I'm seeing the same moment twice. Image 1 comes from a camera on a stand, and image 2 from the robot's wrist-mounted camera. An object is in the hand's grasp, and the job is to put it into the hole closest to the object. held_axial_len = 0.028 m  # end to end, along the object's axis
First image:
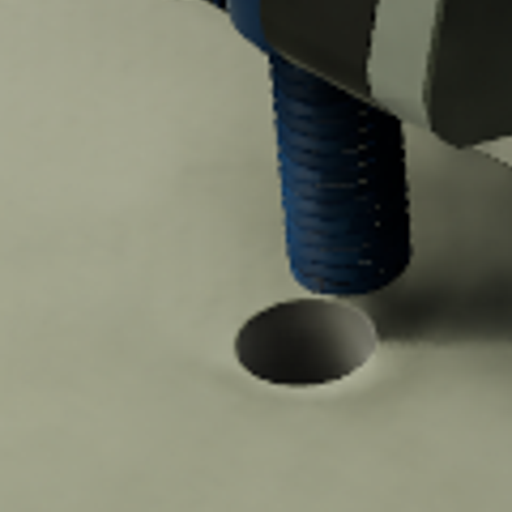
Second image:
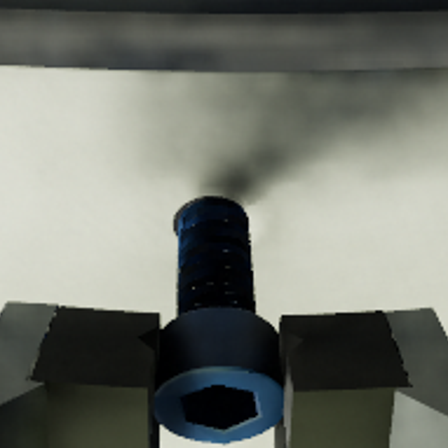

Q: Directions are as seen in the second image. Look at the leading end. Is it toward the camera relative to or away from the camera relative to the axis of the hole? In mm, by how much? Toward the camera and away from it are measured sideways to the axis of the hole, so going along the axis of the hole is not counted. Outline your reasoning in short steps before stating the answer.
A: The second image: leading end at (213, 221), hole at (211, 225)
The first image: leading end at (350, 259), hole at (305, 340)
Let g be the gap along the axis, d the offset away from the second image's camera, and s the offset to the right in the second image
s ≈ 0.2 mm
In the second image it looks -0.5 mm out along the axis: 0.65 g + 0.76 d = -0.5
In the first image it looks 5.0 mm out along the axis: 0.79 g - 0.4 d - 0.47 s = 5.0
Solving: g = 4.3 mm, d = -4.3 mm
Final answer: toward, 4.3 mm

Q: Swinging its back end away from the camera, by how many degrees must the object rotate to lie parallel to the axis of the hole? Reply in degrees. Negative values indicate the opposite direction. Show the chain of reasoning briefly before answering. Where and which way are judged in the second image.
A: Leading end at (213, 221)
20 mm back along its center line: (217, 347)
If it were straight, that would be at (215, 347)
The difference has a component of 0.0 px toward the camera
At about 6.43 px/mm, that's 0.0 / 6.43 = 0.0 mm
Its back end leans asin(0.0 / 20) = 0° that way
Final answer: 0

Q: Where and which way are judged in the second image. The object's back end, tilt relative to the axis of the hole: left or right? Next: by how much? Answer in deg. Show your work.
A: Leading end at (213, 221)
20 mm back along its center line: (217, 347)
If it were straight, that would be at (215, 347)
The difference has a component of 2.1 px right
At about 10.37 px/mm, that's 2.1 / 10.37 = 0.2 mm
Its back end leans asin(0.2 / 20) = 1° that way, so its leading end points left
Final answer: right, 1 deg
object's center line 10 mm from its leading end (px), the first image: (339, 135)
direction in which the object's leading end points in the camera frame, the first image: [0.14, 0.77, 0.62]
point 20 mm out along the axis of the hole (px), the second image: (213, 344)
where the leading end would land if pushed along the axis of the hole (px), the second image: (212, 198)
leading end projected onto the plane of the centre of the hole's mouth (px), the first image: (354, 310)
